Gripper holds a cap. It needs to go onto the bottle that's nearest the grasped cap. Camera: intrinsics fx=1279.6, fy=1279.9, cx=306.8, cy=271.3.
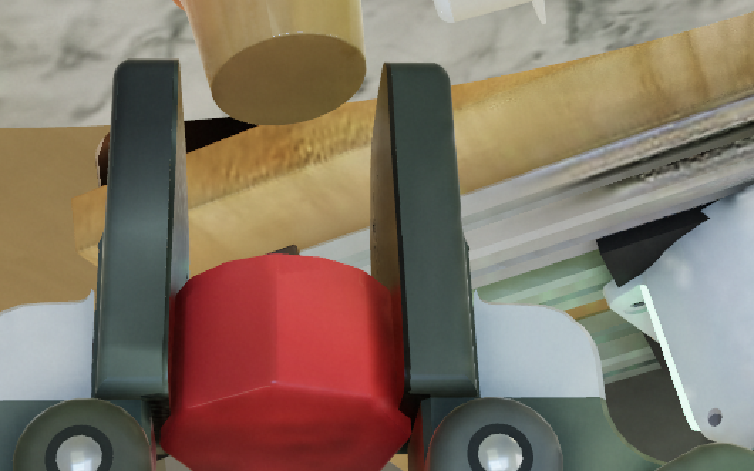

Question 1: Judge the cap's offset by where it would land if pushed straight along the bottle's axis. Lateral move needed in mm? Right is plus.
5.4 mm
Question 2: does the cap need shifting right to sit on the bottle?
yes
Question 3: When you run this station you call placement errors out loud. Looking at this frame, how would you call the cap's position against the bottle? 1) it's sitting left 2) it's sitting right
1
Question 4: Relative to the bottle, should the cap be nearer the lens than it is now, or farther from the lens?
Farther
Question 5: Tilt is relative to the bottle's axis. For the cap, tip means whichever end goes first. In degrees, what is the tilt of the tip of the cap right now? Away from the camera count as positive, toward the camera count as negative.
+8.4°
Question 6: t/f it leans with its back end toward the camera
true
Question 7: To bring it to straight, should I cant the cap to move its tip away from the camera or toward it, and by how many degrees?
Tip toward the camera, 8.4°
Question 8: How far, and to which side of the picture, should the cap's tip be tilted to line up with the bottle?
7.7° to the left
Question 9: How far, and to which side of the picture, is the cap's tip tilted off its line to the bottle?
7.7° to the right
